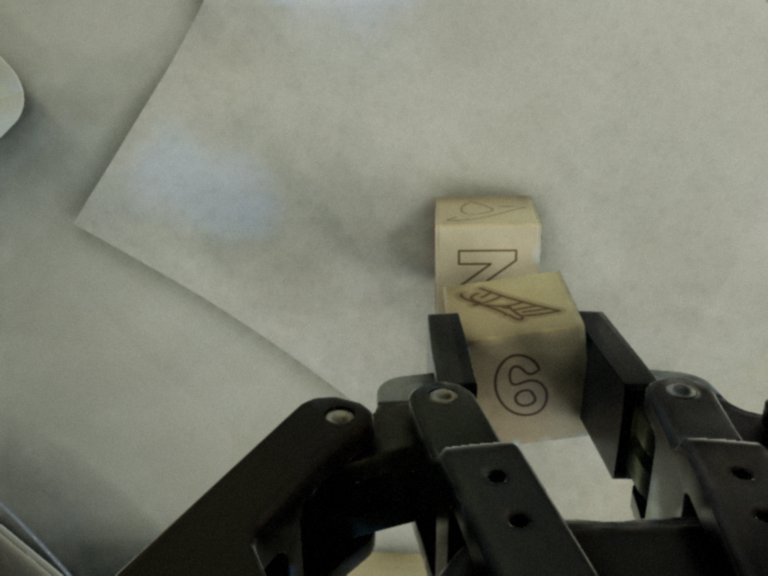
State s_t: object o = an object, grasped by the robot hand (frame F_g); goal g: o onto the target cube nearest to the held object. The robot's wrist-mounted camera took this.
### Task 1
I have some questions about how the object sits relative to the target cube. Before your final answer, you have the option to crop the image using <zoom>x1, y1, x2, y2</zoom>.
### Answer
<zoom>400, 180, 650, 430</zoom>
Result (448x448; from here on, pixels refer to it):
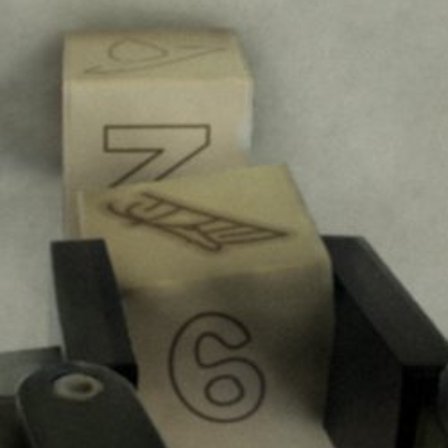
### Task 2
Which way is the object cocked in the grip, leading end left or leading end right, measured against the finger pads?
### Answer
Right
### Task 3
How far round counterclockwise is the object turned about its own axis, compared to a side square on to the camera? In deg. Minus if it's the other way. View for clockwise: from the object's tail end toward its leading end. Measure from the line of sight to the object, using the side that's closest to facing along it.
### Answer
-6
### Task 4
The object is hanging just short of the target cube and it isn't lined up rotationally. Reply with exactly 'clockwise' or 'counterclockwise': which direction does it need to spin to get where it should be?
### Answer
clockwise
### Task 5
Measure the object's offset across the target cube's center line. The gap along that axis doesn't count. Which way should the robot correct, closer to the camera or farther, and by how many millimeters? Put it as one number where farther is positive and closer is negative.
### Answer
-8.0 mm
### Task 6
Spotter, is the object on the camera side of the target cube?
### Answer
No
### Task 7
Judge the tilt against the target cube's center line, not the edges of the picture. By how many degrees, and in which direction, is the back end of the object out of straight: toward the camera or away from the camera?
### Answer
2°, away from the camera
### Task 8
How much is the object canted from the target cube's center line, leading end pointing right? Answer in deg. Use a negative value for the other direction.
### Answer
-2
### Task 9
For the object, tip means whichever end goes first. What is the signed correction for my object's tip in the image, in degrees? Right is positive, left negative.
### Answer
2°
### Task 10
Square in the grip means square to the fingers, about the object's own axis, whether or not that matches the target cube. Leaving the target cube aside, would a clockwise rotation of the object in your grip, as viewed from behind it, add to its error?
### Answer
No
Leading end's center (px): [190, 266]
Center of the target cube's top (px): [156, 168]
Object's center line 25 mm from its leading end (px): [213, 359]
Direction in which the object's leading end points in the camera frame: [0.04, -0.42, 0.91]
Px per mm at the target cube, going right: 6.3
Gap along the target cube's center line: 20.3 mm
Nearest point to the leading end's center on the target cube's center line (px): [163, 220]
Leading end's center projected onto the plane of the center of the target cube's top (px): [180, 210]
